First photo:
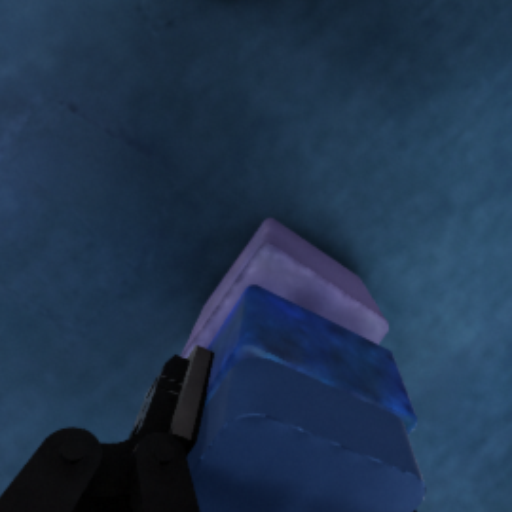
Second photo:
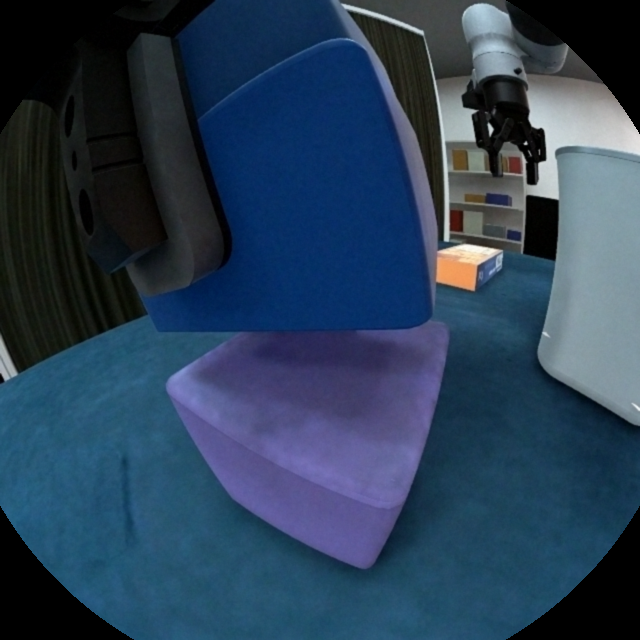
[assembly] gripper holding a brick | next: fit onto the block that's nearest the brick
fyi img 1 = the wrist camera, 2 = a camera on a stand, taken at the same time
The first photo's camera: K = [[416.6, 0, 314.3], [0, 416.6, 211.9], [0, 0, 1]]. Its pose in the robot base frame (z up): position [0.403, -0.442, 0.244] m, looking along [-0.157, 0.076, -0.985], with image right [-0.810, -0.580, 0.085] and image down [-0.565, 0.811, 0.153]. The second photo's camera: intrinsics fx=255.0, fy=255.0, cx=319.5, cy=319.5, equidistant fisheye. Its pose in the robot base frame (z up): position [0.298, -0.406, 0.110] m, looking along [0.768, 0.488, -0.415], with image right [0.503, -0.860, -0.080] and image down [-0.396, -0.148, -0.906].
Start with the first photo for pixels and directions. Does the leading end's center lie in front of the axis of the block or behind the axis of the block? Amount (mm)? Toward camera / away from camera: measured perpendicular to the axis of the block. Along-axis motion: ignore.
0.2 mm behind
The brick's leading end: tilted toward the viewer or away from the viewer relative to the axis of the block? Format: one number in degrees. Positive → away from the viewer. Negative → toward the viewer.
-11
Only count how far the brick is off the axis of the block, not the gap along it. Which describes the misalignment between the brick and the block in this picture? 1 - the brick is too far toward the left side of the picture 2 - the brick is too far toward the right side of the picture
1
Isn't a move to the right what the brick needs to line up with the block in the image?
Yes
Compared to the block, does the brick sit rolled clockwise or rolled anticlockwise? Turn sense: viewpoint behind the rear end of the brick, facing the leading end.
anticlockwise
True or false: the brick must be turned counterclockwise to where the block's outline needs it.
False
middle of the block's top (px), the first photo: (284, 349)
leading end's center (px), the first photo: (282, 380)
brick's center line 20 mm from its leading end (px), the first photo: (282, 423)
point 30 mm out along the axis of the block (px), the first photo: (285, 388)
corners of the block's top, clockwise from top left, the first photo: (264, 244), (391, 328), (302, 446), (174, 371)
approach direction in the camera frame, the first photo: [-0.08, -0.15, 0.98]
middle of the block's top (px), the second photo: (319, 350)
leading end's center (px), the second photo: (310, 267)
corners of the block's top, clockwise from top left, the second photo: (162, 378), (292, 298), (449, 321), (398, 499)
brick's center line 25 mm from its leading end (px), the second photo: (281, 174)
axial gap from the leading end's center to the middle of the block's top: 24.2 mm
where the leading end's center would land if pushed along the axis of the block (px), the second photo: (318, 348)
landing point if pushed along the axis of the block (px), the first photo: (281, 350)
